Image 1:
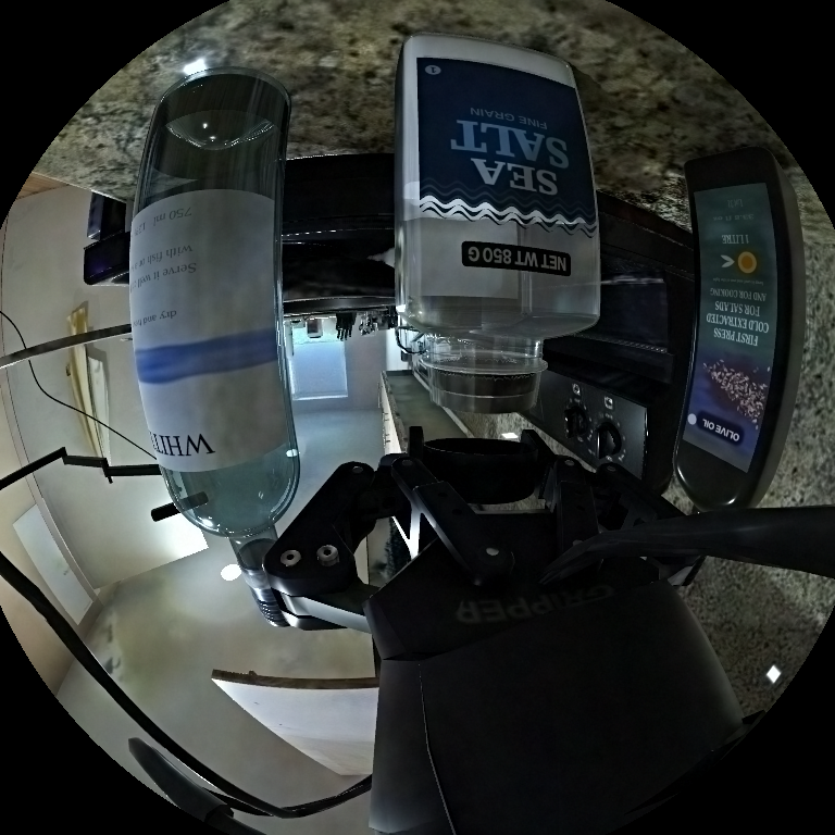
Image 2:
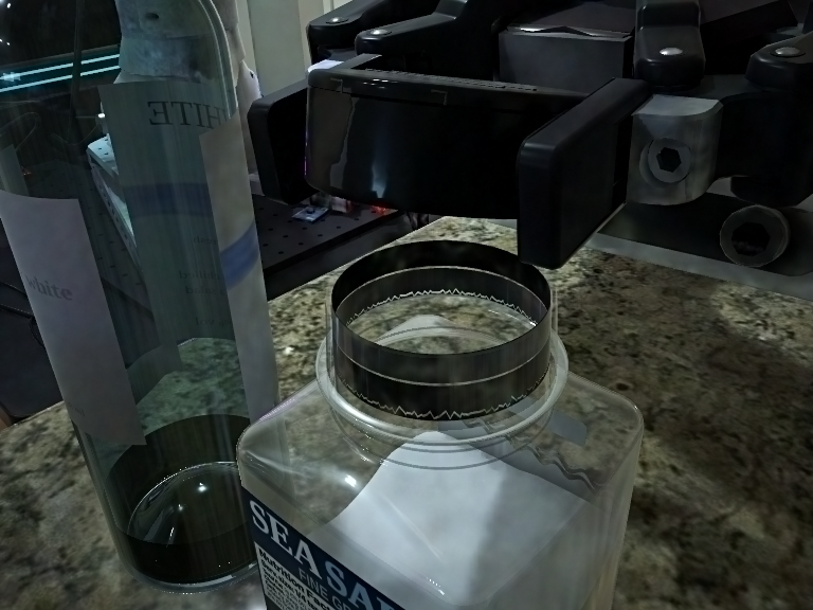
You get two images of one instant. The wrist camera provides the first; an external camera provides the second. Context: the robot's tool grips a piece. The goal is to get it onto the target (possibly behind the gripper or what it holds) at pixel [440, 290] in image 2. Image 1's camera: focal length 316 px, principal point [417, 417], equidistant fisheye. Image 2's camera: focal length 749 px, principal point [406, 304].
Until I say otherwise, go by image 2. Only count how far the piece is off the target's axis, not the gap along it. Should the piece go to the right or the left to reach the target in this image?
The left
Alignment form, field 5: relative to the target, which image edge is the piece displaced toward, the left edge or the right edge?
Right edge
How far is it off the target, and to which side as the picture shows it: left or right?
1 mm to the right
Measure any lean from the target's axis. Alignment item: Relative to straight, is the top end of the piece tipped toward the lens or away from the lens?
The top end is tipped 14° away from the lens.
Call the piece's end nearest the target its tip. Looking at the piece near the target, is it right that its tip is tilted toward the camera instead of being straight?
Yes
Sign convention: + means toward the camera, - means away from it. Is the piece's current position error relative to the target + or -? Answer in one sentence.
The error is -.
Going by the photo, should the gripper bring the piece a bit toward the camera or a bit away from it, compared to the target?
A bit toward the camera, 2 mm.
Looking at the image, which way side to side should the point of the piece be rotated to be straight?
Right
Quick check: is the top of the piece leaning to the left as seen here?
No.
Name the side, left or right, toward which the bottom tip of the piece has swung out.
left
